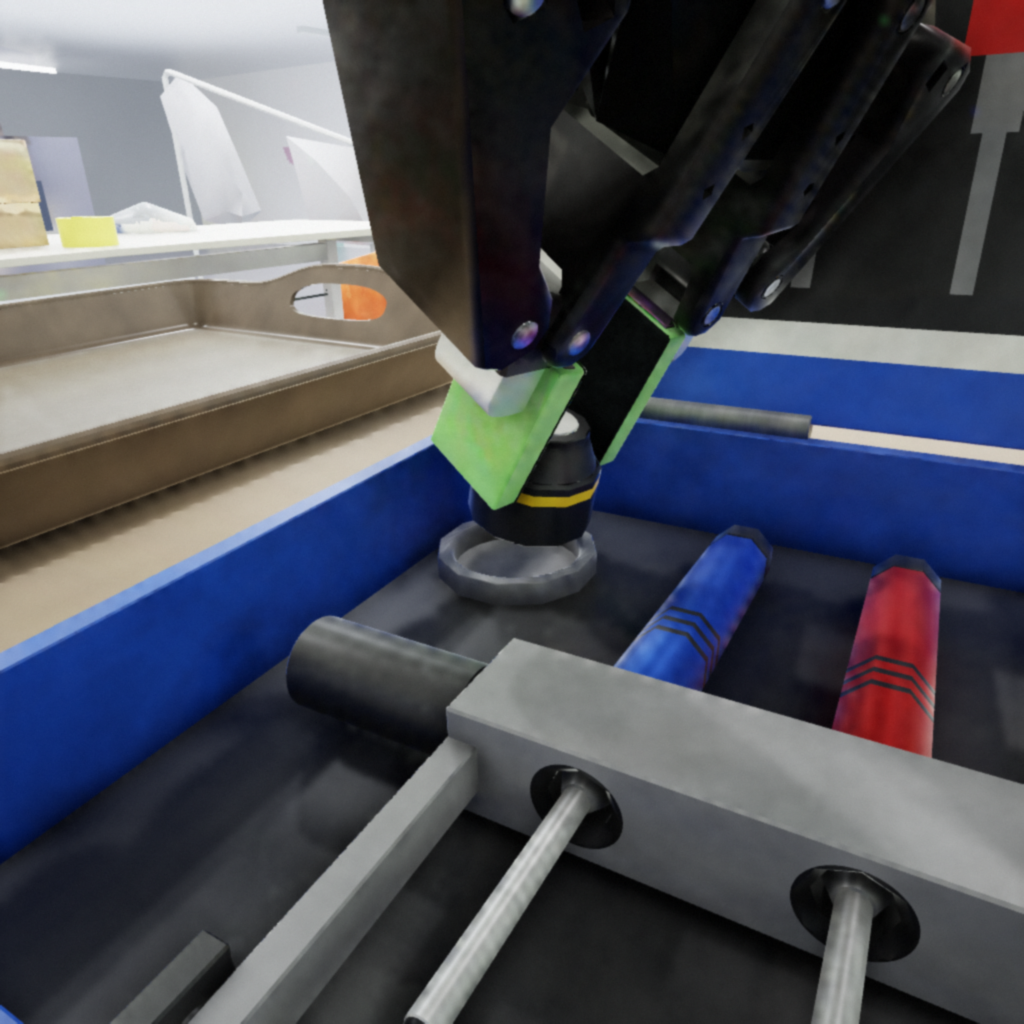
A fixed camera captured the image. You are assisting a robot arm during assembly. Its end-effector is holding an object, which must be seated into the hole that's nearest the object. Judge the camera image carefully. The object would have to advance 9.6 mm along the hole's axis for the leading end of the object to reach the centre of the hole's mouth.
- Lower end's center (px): [528, 514]
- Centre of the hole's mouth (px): [516, 545]
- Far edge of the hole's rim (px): [516, 518]
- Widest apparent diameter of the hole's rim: 129 px
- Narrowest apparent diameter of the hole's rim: 58 px
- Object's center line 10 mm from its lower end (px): [534, 477]
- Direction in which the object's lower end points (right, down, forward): [-0.13, 0.84, 0.53]
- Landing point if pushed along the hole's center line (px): [529, 550]
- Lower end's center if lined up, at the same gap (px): [515, 509]
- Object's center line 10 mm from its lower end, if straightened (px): [528, 475]

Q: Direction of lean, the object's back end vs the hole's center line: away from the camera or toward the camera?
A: Toward

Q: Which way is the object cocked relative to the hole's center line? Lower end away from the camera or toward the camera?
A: Away

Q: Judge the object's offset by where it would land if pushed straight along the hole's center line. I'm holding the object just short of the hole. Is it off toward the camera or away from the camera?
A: It's off toward the camera.

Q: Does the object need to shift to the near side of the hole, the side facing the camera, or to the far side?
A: far
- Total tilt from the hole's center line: 11.9 degrees
